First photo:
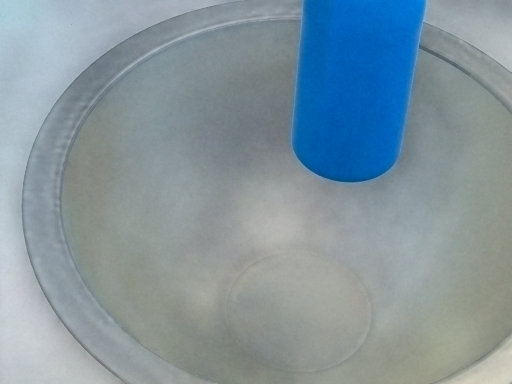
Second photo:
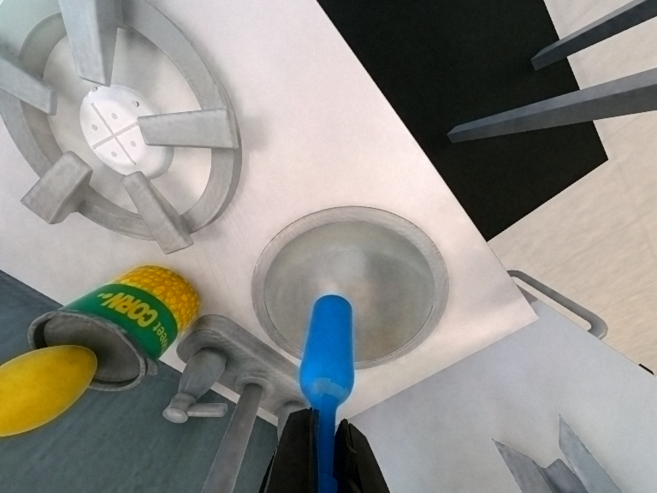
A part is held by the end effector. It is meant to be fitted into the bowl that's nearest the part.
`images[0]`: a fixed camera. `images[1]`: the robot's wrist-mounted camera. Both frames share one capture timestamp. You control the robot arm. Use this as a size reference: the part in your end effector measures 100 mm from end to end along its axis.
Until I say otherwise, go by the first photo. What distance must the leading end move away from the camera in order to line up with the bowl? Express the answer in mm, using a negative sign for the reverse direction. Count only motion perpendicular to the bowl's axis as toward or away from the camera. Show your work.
The first photo: leading end at [345, 148], bowl at [309, 186]
The second photo: leading end at [332, 308], bowl at [348, 304]
Let g be the gap along the axis, d the offset away from the first photo's camera, and s the offset to the right in the first photo
s ≈ 8.6 mm
In the first photo it looks 11.9 mm out along the axis: 0.65 g + 0.76 d - 0.01 s = 11.9
In the second photo it looks -13.1 mm across the axis (right is positive): -0.86 d - 0.51 s = -13.1
Solving: g = 6.6 mm, d = 10.1 mm
So: -10.1
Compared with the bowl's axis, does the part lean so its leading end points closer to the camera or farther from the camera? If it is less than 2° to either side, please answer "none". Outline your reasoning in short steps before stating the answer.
Leading end at [345, 148]
50 mm back along its center line: [363, 7]
If it were straight, that would be at [364, 19]
The difference has a component of 11.7 px farther from the camera
At about 2.59 px/mm, that's 11.7 / 2.59 = 4.5 mm
Its tail end leans asin(4.5 / 50) = 5° that way, so its leading end points closer to the camera
So: Closer
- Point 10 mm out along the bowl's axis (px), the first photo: [312, 163]
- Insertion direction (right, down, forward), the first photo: [-0.04, 0.64, 0.77]
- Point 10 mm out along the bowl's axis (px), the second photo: [349, 312]
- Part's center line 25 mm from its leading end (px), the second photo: [330, 334]
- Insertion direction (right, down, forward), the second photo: [0.02, -0.39, 0.92]
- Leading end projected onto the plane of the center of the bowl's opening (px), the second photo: [332, 303]
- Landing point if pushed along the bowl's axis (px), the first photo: [342, 163]
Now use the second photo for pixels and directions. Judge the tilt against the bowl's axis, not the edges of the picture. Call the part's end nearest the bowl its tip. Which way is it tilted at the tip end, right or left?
right
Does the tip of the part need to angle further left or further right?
Further left
